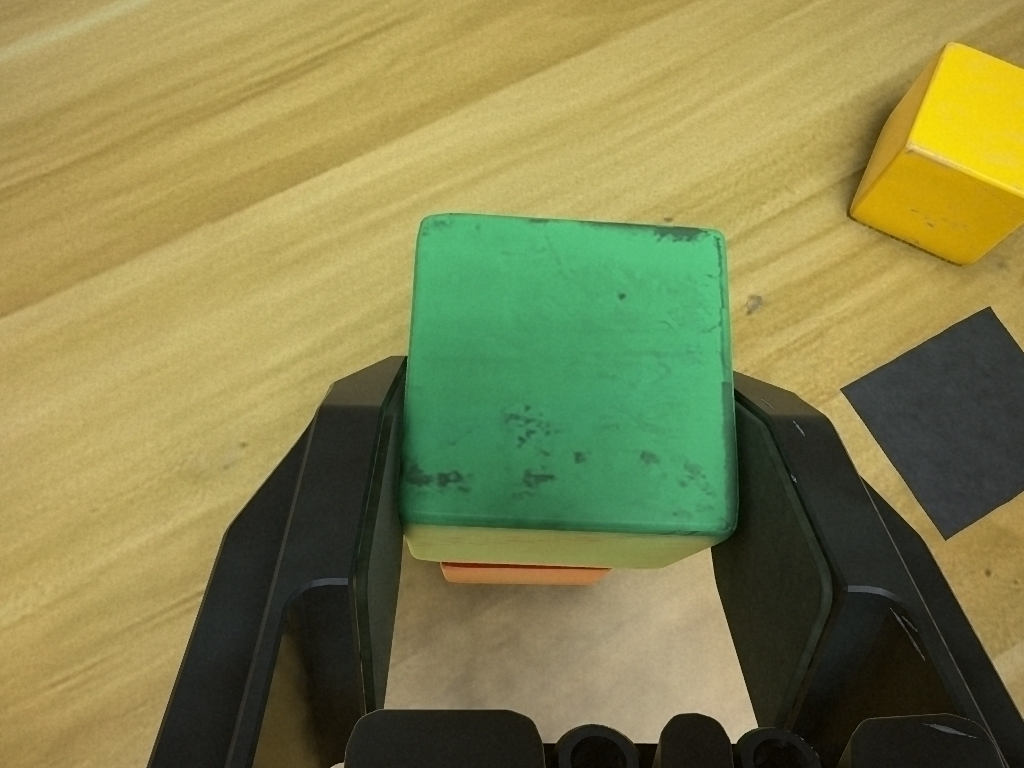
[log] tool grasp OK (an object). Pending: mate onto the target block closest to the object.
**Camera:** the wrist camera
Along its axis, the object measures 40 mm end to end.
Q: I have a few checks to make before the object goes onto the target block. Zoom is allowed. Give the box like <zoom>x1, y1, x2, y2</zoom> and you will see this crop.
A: <zoom>270, 308, 730, 768</zoom>
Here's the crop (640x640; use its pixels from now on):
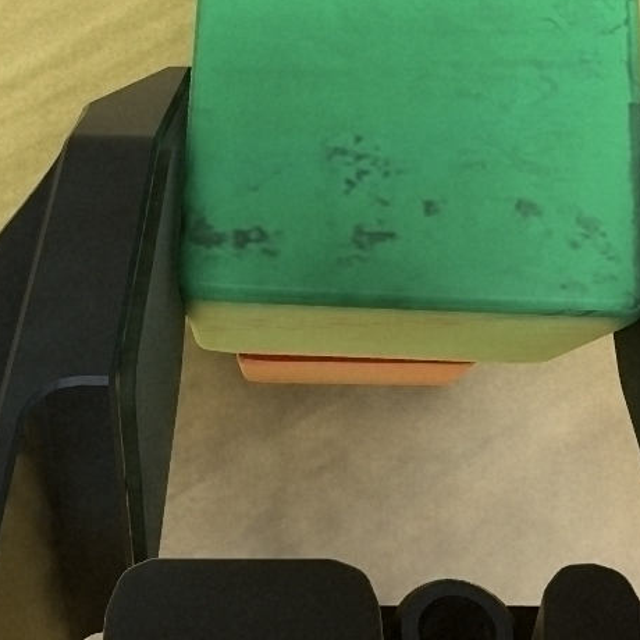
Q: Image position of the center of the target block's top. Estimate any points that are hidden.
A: (360, 239)
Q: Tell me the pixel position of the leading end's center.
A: (377, 187)
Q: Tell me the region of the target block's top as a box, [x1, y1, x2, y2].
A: [234, 122, 484, 364]
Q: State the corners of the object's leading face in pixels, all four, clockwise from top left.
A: (217, 21), (541, 38), (548, 366), (196, 353)
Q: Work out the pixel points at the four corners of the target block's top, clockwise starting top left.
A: (243, 122), (478, 127), (484, 364), (234, 360)
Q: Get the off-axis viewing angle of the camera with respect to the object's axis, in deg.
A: 15.0
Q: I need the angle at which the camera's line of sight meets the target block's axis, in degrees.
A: 12.1
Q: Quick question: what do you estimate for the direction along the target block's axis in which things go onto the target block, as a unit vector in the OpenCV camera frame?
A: [-0.04, 0.31, 0.95]
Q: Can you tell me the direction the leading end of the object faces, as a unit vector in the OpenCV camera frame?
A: [-0.06, 0.30, 0.95]
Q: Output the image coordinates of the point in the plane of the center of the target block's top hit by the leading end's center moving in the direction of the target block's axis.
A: (350, 274)
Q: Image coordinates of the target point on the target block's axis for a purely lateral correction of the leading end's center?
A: (390, 140)
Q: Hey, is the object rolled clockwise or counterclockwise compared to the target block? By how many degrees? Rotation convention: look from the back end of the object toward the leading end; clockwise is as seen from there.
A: 1.2° clockwise
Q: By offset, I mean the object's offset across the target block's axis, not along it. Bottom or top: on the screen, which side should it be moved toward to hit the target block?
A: top
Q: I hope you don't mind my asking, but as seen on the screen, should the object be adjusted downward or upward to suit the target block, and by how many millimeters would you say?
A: Upward, 5.9 mm
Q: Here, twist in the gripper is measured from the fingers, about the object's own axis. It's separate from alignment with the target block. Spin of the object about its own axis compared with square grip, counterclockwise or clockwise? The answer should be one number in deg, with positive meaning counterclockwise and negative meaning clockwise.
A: -1.4
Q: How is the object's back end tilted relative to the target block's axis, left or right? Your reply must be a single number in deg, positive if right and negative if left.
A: 1.2
